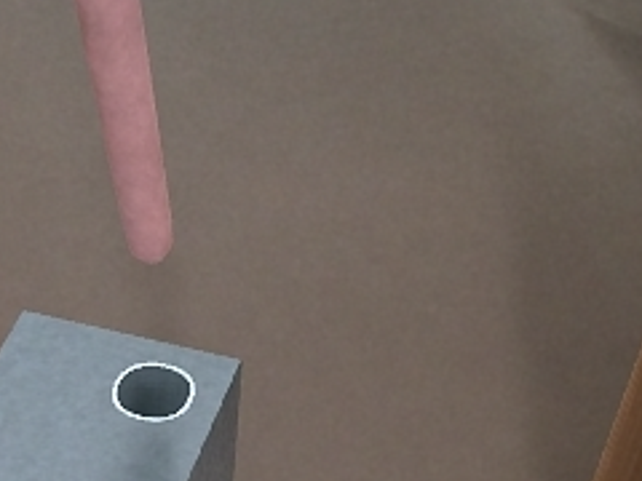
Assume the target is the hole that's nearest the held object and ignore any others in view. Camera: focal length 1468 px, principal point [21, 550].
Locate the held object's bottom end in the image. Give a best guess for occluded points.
[153, 256]

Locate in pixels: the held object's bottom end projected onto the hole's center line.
[154, 255]

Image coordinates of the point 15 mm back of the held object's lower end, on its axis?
[129, 126]

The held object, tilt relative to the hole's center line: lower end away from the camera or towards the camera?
Away

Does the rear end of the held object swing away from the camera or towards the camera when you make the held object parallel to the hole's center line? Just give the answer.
Away

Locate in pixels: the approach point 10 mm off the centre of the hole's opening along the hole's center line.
[154, 315]

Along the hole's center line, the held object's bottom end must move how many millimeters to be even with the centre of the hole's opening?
17.2 mm

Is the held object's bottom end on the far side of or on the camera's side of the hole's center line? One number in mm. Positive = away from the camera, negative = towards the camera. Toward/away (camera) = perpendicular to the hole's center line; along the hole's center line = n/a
-0.1

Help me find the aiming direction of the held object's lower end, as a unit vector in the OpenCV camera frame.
[0.20, 0.55, 0.81]

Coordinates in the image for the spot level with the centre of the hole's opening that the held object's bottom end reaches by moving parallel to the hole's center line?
[152, 392]

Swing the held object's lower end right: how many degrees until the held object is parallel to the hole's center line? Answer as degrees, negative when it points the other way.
-8

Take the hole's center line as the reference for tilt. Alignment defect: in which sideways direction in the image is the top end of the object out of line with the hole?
Left
